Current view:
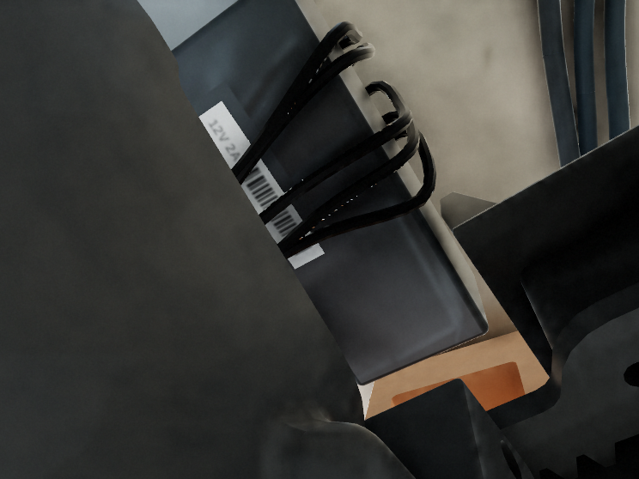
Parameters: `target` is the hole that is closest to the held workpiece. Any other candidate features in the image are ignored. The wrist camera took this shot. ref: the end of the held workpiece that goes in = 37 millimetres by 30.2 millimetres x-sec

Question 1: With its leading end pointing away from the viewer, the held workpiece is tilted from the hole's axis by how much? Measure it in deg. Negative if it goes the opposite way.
+9
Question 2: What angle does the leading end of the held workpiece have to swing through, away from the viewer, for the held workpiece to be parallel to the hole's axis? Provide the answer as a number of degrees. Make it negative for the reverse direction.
-9
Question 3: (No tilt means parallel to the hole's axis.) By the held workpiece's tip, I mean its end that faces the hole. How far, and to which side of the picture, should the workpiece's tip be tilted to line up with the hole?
8° to the left
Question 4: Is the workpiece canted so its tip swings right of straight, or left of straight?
Right
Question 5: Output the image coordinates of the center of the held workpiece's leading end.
(420, 330)
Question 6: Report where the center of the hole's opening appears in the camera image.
(452, 407)
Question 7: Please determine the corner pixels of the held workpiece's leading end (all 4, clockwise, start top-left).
(365, 327), (475, 276), (492, 334), (359, 391)
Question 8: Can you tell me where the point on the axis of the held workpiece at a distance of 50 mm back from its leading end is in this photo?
(322, 178)
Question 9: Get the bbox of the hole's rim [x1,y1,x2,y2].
[380, 360, 533, 460]
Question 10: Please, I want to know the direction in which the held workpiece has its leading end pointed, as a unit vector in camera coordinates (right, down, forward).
[0.54, 0.79, 0.29]
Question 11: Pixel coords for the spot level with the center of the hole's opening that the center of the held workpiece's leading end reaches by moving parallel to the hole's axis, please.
(453, 407)
